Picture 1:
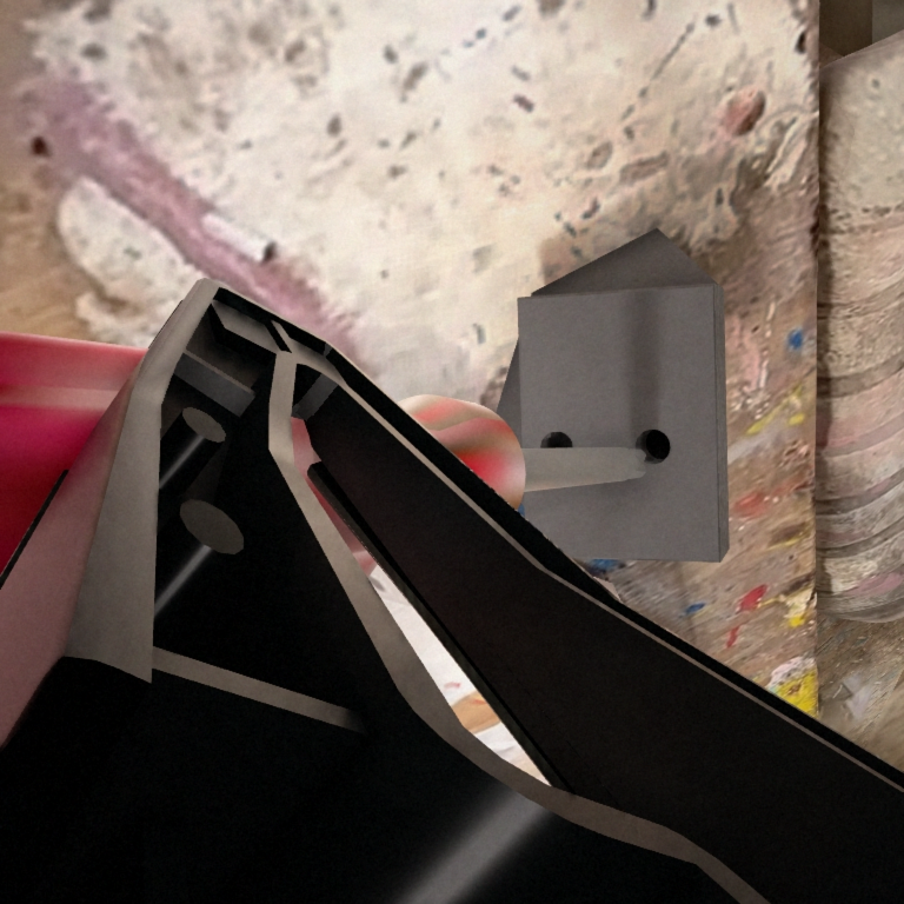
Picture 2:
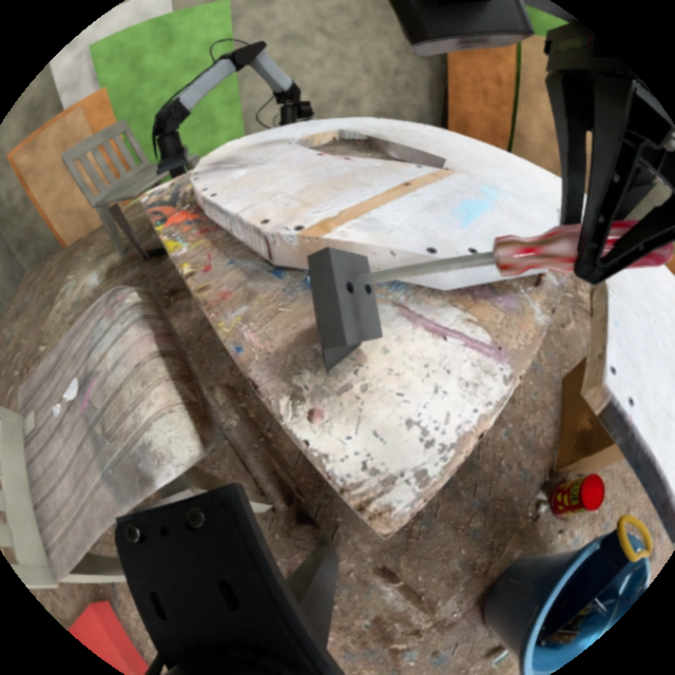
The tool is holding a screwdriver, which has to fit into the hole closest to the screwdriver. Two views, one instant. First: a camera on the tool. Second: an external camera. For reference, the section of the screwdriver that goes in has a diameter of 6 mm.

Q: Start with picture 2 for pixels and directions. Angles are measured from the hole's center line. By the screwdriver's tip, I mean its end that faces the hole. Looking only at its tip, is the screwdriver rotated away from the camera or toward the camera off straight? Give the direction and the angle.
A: Toward the camera, 4.8°
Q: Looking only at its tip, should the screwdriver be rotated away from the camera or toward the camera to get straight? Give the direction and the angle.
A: Away from the camera, 4.8°
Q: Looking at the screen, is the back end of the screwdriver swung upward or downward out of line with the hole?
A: downward
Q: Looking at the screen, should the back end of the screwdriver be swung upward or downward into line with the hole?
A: upward
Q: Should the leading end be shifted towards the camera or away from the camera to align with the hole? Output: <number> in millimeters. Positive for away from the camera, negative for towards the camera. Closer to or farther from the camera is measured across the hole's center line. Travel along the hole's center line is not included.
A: -3
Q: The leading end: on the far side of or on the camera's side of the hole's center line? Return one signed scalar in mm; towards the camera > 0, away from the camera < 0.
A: -3
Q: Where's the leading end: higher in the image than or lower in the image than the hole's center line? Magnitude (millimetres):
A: 2 mm higher
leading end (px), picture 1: (639, 462)
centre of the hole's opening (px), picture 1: (652, 446)
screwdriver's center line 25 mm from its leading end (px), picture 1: (594, 465)
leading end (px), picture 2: (355, 281)
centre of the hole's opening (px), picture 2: (350, 287)
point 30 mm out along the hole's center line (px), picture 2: (400, 272)
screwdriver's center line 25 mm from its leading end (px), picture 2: (399, 273)
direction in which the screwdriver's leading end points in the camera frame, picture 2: [-0.84, 0.08, 0.53]
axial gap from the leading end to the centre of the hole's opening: 3 mm
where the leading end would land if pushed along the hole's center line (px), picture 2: (351, 282)
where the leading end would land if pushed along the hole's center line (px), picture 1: (641, 461)
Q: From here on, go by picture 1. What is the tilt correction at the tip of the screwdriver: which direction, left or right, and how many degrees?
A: Left, 6.0°
